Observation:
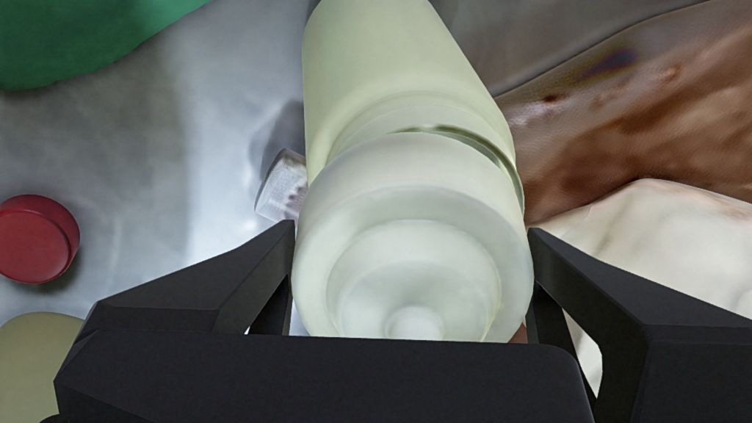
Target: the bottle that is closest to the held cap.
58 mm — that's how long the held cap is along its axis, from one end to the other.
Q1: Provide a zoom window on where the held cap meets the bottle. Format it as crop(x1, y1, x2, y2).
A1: crop(210, 40, 580, 410)
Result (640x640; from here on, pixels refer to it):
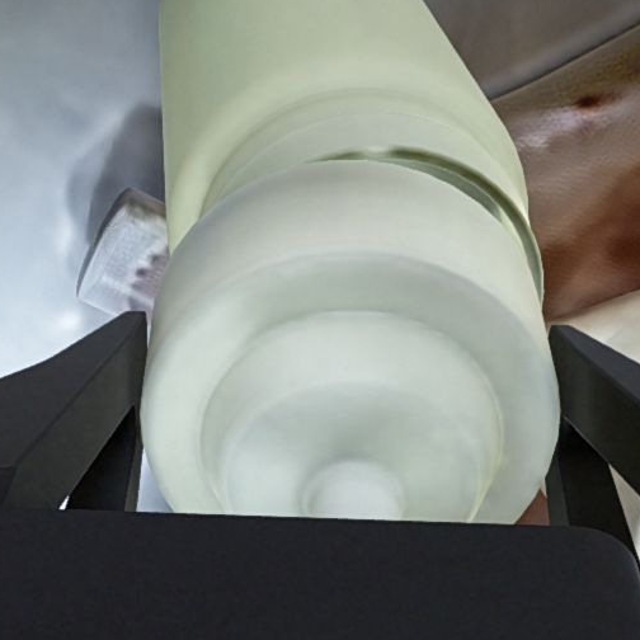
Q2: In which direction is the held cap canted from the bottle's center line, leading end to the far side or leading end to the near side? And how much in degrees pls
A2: near side, 1°
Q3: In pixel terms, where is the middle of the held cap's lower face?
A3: [345, 334]
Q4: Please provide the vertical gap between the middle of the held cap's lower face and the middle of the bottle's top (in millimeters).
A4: 5 mm
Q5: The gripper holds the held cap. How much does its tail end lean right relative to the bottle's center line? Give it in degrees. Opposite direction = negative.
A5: -7
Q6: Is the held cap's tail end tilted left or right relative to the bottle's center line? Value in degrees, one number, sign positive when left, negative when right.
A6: 7
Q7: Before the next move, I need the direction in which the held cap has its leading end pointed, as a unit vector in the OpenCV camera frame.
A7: [0.01, -0.51, 0.86]
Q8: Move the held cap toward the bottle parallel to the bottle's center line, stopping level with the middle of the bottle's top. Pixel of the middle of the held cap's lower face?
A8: [340, 317]
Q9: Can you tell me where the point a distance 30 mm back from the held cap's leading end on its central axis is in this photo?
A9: [351, 465]
